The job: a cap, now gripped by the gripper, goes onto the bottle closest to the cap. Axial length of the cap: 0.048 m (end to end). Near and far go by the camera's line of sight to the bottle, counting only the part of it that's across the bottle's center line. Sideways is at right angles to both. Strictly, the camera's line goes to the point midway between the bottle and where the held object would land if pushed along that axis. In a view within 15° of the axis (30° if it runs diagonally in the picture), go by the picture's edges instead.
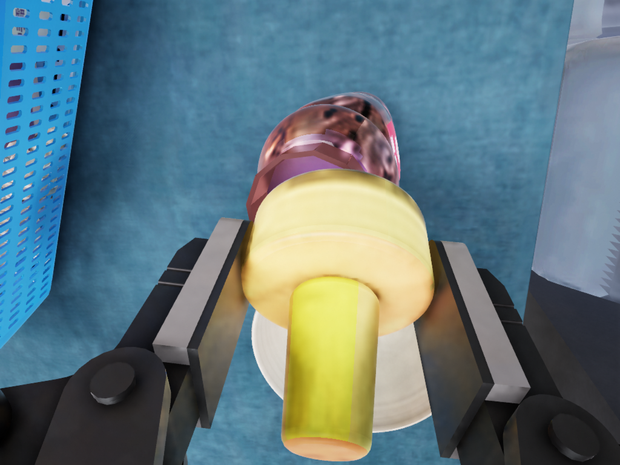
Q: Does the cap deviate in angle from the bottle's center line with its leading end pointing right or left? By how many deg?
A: 14 degrees left
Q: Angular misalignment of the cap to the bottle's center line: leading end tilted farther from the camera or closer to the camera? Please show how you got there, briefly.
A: Leading end at (338, 231)
30 mm back along its center line: (331, 346)
If it were straight, that would be at (317, 293)
The difference has a component of 51.6 px farther from the camera
At about 4.59 px/mm, that's 51.6 / 4.59 = 11.2 mm
Its rear end leans asin(11.2 / 30) = 22° that way, so its leading end points closer to the camera
So: closer
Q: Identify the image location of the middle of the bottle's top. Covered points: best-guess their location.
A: (307, 214)
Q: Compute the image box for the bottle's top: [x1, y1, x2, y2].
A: [246, 150, 371, 271]
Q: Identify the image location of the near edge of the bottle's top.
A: (333, 156)
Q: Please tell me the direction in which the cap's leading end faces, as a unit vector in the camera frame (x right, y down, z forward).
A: [0.10, -0.74, 0.67]
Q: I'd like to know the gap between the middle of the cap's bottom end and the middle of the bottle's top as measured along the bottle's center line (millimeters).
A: 10.2
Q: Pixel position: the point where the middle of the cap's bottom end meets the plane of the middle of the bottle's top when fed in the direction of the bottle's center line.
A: (343, 218)
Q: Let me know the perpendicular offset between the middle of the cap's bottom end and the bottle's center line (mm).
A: 10.0
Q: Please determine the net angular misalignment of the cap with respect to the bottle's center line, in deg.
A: 27
